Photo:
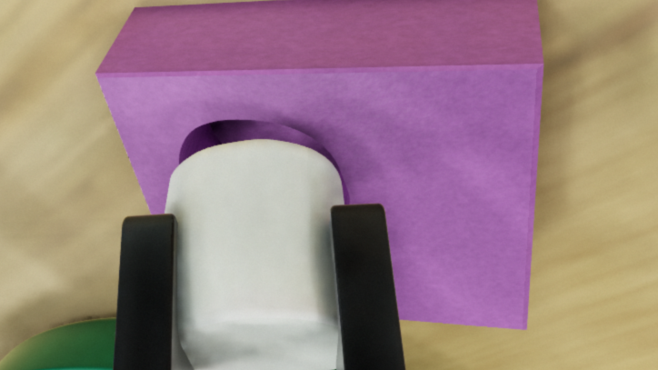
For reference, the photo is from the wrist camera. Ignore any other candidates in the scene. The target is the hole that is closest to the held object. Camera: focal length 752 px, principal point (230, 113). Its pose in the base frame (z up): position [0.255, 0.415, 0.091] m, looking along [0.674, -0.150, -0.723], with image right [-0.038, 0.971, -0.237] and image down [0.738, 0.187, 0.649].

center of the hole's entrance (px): (261, 185)
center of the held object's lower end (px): (257, 177)
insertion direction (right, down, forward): [0.24, -0.65, 0.72]
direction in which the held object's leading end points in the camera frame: [0.00, -0.84, 0.55]
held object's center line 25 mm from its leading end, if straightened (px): (218, 305)
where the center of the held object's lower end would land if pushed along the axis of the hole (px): (265, 149)
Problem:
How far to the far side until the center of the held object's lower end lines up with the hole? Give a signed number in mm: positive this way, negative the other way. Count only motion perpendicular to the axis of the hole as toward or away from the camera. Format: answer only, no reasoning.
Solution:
8.9
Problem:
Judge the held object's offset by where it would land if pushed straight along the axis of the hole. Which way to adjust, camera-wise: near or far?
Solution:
Far.
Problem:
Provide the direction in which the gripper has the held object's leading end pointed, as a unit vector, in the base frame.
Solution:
[-0.25, -0.24, -0.94]
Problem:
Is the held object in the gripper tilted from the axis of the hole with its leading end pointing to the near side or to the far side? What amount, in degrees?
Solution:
near side, 13.0°
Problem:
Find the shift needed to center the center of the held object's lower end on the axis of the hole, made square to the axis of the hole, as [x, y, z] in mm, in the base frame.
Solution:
[9.0, -0.1, 0.0]
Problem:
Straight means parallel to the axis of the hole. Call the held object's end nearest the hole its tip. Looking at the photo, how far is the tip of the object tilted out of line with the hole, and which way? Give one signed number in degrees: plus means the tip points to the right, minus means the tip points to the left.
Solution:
-15.8°
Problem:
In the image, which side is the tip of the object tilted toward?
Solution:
Left
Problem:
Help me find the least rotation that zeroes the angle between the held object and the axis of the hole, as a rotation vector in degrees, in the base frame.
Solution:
[14, -15, 0]
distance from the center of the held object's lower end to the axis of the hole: 9.0 mm
